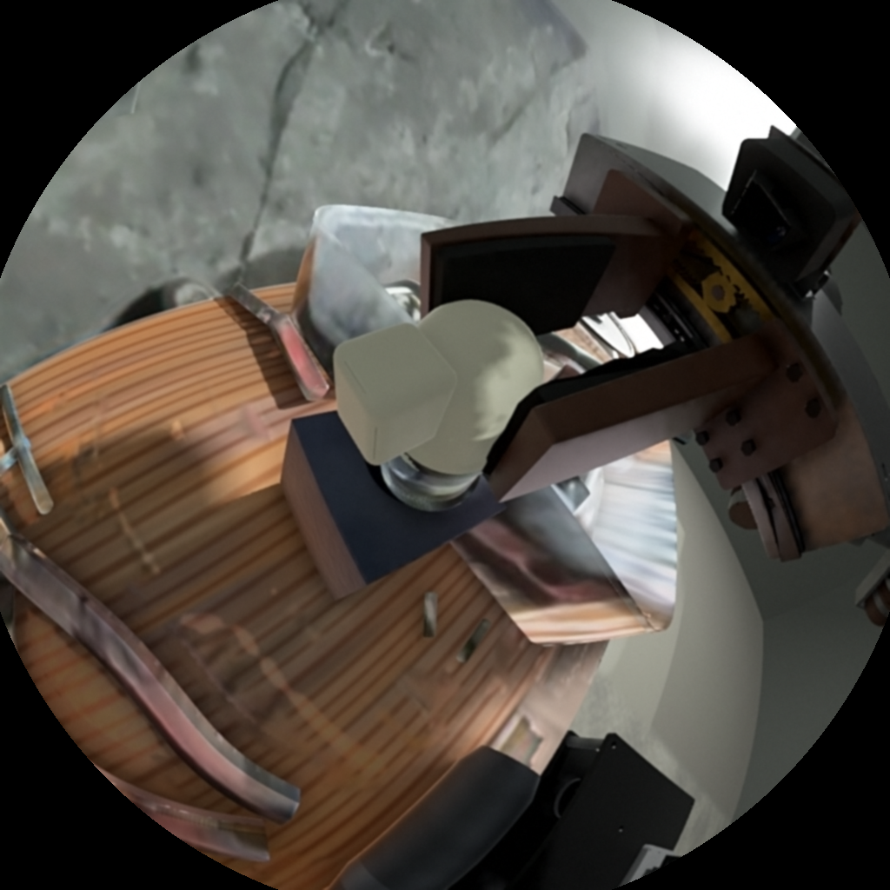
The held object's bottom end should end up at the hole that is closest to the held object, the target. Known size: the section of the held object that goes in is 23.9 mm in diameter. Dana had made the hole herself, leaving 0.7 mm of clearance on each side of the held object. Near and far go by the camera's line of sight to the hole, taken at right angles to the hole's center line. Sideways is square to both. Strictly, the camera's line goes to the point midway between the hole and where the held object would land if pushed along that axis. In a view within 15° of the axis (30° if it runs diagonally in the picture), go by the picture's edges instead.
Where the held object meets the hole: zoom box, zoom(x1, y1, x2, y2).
zoom(300, 240, 670, 610)
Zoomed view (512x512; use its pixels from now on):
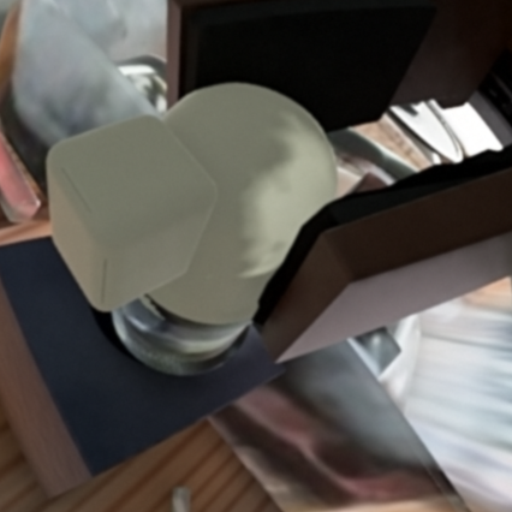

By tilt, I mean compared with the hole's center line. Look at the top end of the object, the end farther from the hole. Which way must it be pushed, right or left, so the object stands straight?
Right

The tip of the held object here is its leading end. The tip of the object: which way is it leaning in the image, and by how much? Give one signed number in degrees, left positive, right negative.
-10°

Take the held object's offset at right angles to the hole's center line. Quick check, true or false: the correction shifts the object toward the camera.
False

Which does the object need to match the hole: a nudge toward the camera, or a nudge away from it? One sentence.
It needs a nudge away from the camera.

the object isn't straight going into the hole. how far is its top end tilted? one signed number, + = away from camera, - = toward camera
-15°

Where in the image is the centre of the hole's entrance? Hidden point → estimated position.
(155, 303)

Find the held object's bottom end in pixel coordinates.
(181, 308)

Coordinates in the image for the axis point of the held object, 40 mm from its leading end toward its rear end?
(256, 140)

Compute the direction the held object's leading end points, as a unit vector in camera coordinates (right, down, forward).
[-0.22, 0.47, 0.86]

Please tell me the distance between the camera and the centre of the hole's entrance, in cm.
8.3 cm

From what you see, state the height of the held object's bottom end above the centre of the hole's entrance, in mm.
4.9 mm

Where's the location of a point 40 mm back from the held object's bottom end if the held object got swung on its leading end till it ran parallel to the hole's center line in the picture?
(338, 146)

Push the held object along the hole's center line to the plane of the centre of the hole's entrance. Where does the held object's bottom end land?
(169, 321)

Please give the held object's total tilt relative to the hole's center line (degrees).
18 degrees

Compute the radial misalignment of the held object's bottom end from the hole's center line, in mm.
4.2 mm
